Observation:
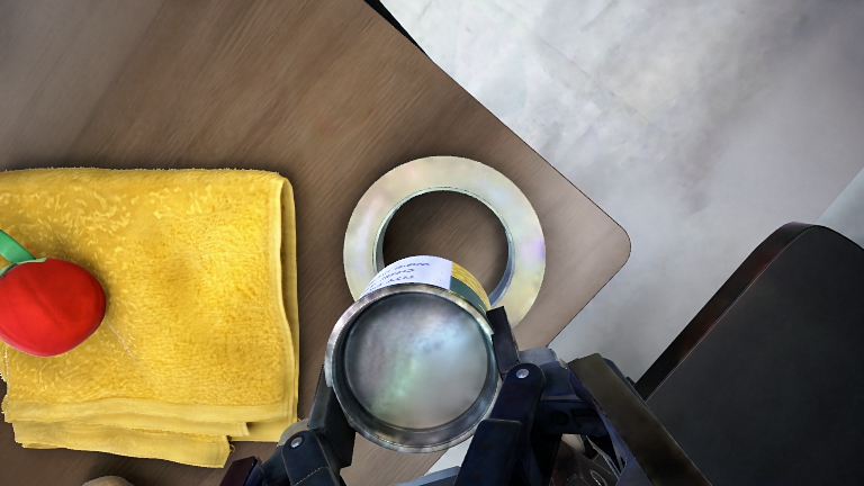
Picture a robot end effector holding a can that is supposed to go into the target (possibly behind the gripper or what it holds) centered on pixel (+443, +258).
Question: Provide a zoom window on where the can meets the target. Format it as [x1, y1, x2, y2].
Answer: [250, 116, 620, 486]
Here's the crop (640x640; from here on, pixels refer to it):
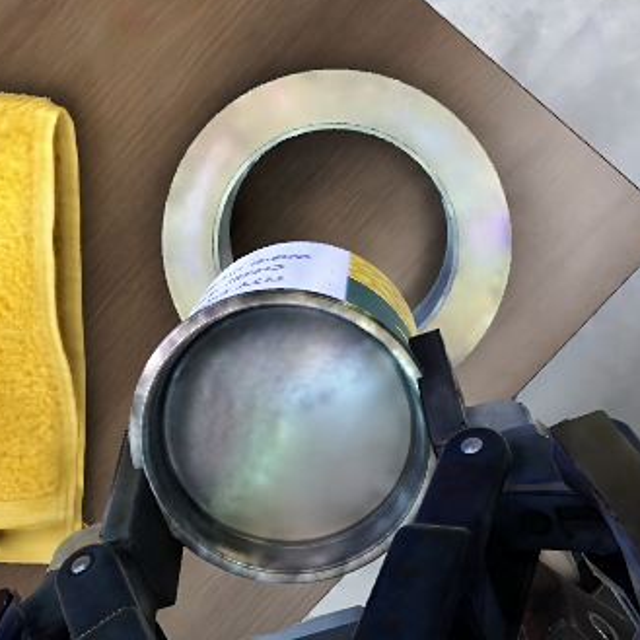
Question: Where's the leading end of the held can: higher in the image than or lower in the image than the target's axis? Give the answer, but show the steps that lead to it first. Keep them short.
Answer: Leading end at (303, 354), target at (334, 247)
Gap along the axis ≈ 47.3 mm
Pushed straight in, it lands at (312, 309)
Its miss has a component of 62.2 px toward the bottom of the picture
Scale that way ≈ 3.0 px/mm
Offset = 62.2 / 3.0 = 20.7 mm
=> Lower
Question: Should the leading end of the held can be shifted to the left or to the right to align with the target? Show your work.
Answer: Leading end at (303, 354), target at (334, 247)
Gap along the axis ≈ 47.3 mm
Pushed straight in, it lands at (312, 309)
Its miss has a component of 21.7 px to the left
Scale that way ≈ 3.08 px/mm
Offset = 21.7 / 3.08 = 7.0 mm
=> Right
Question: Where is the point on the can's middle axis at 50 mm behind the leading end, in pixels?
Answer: (286, 430)
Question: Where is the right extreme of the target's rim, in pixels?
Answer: (454, 248)
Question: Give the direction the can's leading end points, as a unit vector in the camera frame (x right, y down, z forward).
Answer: [0.06, -0.18, 0.98]
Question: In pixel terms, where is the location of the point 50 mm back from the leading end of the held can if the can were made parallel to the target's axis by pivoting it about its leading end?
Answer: (287, 427)
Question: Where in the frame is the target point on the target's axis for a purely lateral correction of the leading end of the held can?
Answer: (329, 281)
